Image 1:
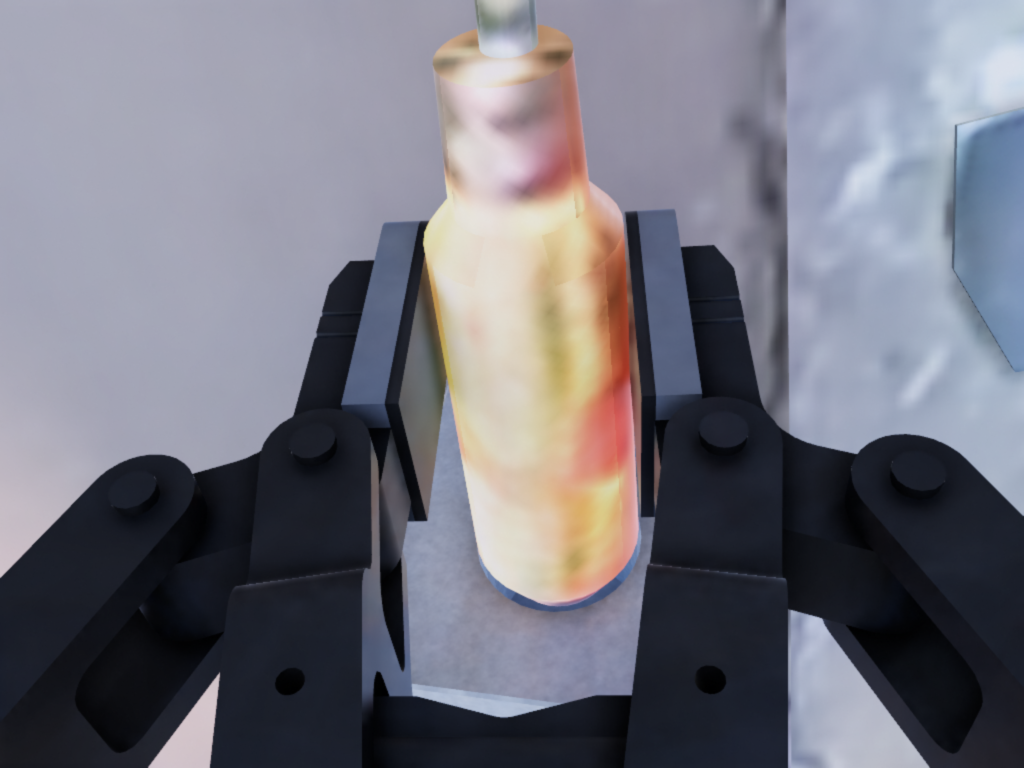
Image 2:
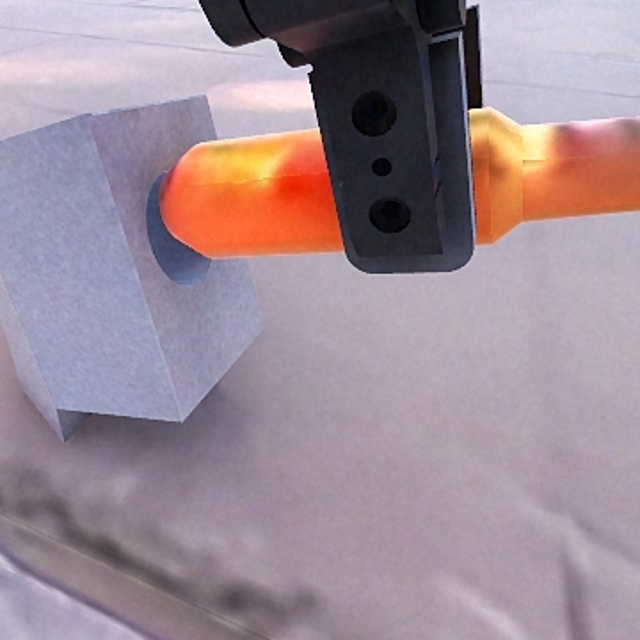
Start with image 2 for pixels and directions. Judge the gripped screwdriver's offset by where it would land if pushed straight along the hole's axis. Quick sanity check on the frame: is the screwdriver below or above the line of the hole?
Above

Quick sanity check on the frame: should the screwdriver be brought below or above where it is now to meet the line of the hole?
Below

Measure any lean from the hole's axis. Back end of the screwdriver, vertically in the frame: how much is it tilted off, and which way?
4°, down

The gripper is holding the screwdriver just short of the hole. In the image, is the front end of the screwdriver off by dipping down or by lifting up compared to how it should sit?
up

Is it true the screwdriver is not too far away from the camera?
Yes

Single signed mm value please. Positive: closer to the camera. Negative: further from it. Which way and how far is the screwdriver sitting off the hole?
3

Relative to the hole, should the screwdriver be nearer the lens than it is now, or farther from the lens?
Farther
